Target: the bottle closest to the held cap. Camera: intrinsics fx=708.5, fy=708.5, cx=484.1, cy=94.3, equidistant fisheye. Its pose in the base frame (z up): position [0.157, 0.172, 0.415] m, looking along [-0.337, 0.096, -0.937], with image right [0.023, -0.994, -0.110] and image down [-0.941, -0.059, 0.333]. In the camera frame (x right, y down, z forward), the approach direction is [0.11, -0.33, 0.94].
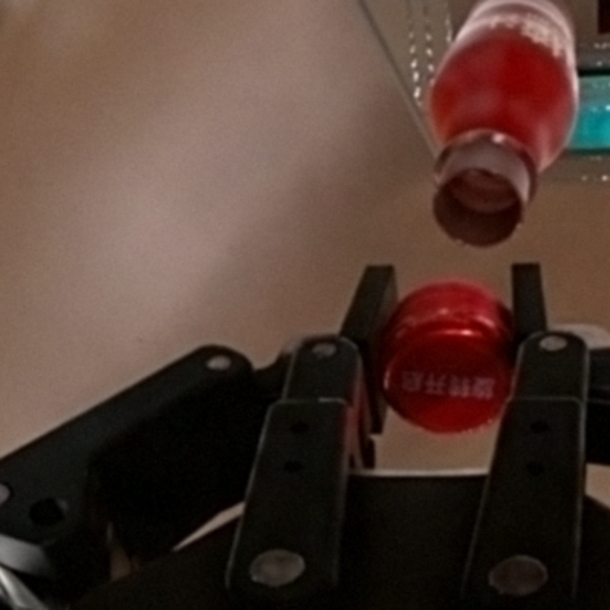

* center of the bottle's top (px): (478, 210)
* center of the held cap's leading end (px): (452, 336)
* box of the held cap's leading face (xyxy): [387, 279, 516, 389]
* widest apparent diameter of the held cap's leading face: 130 px
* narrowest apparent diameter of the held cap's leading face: 111 px
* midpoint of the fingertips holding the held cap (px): (455, 306)
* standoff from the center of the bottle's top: 36.7 mm
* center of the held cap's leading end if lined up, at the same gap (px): (457, 294)
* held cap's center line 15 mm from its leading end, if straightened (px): (440, 383)
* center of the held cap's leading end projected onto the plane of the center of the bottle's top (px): (473, 248)
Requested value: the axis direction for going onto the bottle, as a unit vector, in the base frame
[0.00, 0.00, -1.00]
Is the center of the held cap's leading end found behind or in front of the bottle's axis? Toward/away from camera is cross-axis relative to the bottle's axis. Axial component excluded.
behind
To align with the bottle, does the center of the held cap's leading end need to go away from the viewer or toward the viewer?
toward
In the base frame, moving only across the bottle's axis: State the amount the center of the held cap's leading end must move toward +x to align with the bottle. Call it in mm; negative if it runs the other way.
11.7
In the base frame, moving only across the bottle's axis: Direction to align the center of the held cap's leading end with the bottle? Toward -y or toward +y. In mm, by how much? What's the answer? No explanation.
-y, 1.1 mm
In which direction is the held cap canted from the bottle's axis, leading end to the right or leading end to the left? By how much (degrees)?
left, 4°
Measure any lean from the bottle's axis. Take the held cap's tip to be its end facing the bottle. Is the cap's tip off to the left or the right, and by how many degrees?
The left, 4°
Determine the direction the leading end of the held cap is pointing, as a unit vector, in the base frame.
[-0.17, 0.11, -0.98]
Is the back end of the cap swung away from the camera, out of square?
No
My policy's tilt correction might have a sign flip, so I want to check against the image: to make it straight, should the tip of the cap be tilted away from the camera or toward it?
The tip should be tilted toward the camera.
